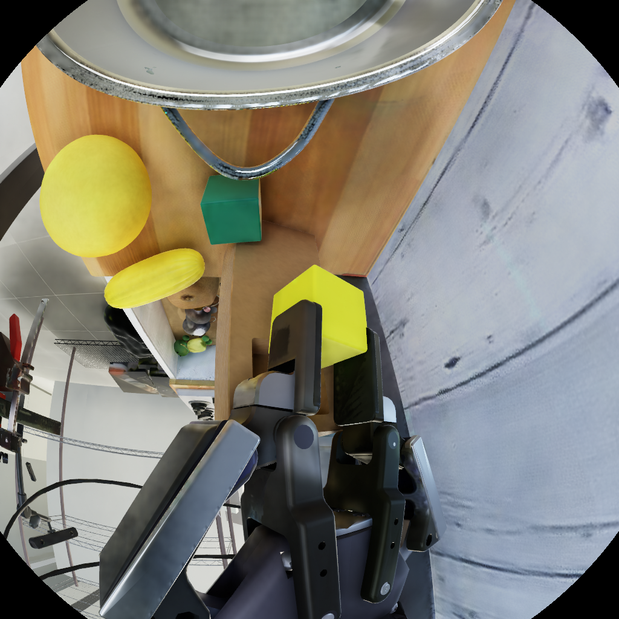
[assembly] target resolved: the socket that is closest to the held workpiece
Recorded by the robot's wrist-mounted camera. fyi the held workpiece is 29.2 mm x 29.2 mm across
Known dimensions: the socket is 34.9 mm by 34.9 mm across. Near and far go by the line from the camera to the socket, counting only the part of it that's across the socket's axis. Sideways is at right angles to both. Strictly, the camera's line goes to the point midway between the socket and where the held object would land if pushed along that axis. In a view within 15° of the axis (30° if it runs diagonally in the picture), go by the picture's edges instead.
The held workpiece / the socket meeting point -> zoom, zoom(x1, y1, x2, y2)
zoom(180, 230, 420, 470)
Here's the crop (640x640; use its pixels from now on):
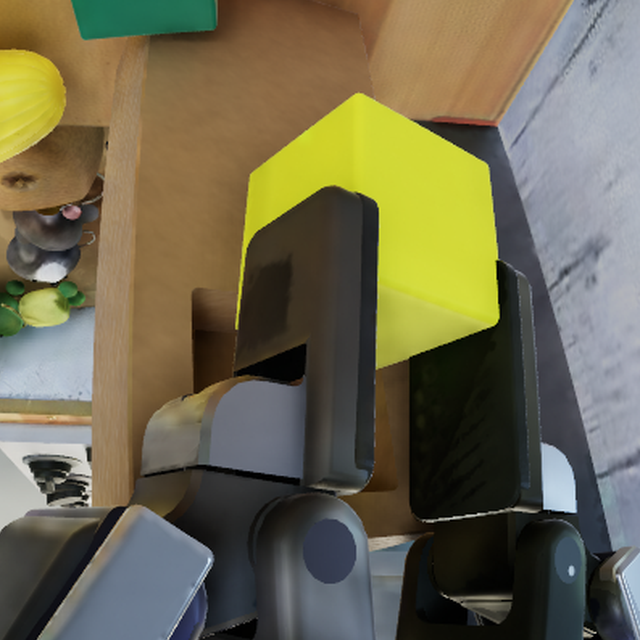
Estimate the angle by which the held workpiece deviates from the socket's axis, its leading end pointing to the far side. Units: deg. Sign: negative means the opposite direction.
-5
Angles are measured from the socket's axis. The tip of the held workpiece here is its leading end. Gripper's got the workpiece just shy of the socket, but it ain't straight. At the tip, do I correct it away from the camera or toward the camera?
Away
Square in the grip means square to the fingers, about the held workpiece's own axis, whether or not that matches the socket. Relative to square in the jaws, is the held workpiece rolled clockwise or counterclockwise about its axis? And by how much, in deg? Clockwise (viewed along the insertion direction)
counterclockwise, 1 degree
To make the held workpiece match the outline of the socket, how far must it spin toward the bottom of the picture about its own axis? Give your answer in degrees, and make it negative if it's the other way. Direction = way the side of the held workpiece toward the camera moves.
5
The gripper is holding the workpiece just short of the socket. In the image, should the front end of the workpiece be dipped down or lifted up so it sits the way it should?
down
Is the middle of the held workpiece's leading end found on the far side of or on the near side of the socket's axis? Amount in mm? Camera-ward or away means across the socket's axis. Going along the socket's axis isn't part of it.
far side, 14.7 mm
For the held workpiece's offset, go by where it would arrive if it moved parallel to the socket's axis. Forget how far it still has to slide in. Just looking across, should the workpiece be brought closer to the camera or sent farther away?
closer
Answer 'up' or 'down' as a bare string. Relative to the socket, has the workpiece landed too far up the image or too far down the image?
up
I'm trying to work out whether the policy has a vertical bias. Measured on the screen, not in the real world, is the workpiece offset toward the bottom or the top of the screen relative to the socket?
Top
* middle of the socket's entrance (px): (294, 391)
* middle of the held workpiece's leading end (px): (312, 273)
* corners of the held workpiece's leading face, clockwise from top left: (247, 172), (375, 226), (376, 372), (232, 332)
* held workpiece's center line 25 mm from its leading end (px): (414, 219)
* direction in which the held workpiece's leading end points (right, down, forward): [-0.64, 0.38, 0.67]
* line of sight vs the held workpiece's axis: 43 degrees
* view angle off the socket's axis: 30 degrees
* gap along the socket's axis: 6.6 mm
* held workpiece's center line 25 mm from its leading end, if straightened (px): (384, 196)
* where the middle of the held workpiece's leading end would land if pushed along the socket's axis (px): (296, 290)
